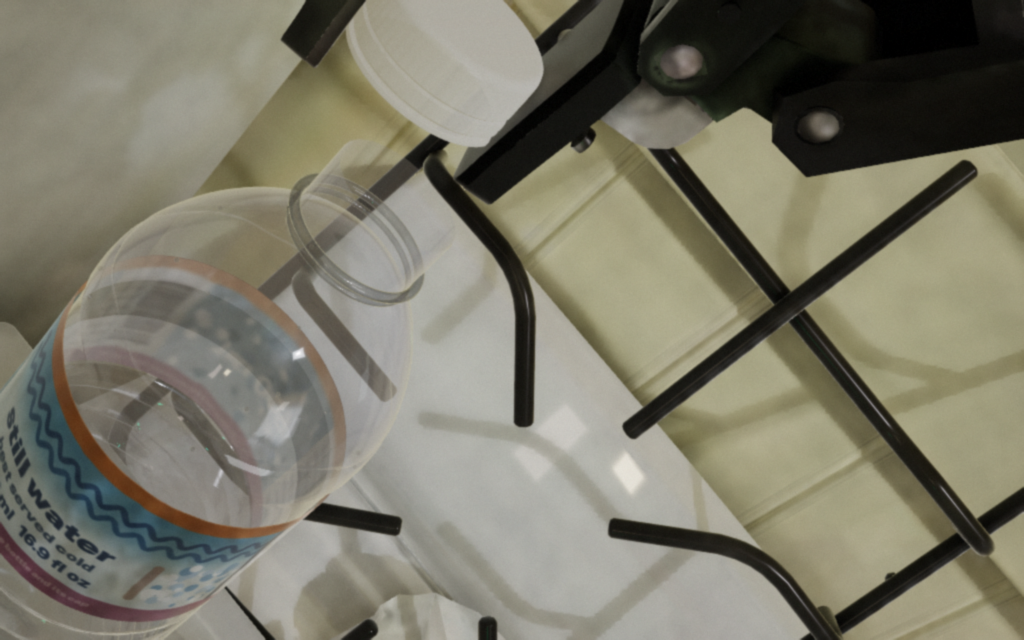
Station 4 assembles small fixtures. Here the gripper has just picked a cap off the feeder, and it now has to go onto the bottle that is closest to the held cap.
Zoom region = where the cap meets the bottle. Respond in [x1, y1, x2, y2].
[60, 0, 650, 590]
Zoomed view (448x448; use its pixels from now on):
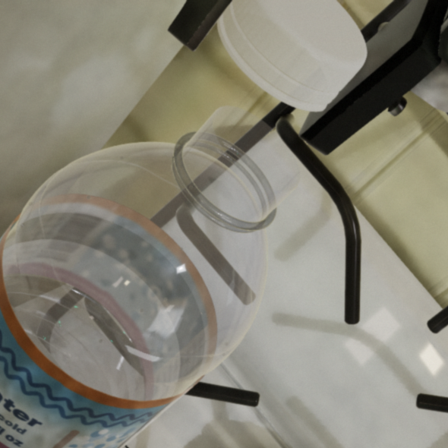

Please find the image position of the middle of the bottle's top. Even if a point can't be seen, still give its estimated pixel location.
(229,177)

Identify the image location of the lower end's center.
(278,58)

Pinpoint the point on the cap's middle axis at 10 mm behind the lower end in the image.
(307,21)

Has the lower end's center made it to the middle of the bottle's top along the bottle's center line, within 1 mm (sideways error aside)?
No

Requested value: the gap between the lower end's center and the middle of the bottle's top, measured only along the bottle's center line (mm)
30.8 mm

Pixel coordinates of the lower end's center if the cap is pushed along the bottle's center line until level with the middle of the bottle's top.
(192,154)

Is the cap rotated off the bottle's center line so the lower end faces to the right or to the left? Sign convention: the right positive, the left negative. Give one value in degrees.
3

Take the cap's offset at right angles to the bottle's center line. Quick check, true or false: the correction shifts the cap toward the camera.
False

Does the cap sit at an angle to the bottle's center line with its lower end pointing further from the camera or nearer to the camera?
Further
